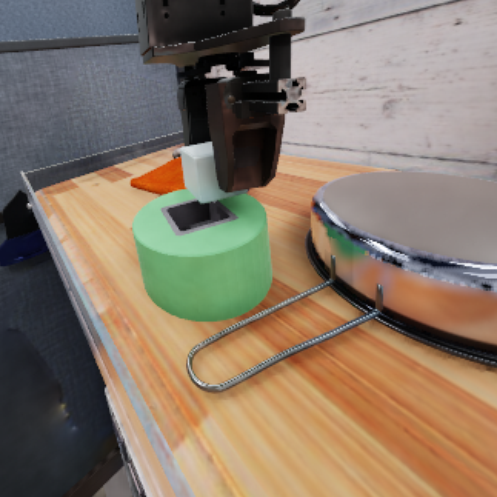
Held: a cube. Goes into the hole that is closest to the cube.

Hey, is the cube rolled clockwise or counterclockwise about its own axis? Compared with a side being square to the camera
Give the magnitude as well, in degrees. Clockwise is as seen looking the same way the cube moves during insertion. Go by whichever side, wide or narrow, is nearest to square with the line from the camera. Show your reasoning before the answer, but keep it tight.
Across its leading end, its midline runs from (191, 195) to (236, 185)
Square to the camera, that would run from (190, 192) to (239, 188)
So it's rolled about 22° counterclockwise
Answer: counterclockwise, 22°
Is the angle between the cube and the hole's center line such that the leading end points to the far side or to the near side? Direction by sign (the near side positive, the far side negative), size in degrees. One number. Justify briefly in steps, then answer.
If it were straight, the cube would be seen about 66° from end-on
It's seen about 66° from end-on
Its rear end leans 66 - 66 = 0°
Answer: 0
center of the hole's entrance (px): (196, 212)
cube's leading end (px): (214, 190)
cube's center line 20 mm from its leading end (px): (210, 153)
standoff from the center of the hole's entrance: 10.6 mm
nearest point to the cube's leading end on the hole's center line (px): (193, 194)
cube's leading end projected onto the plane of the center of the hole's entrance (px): (216, 208)
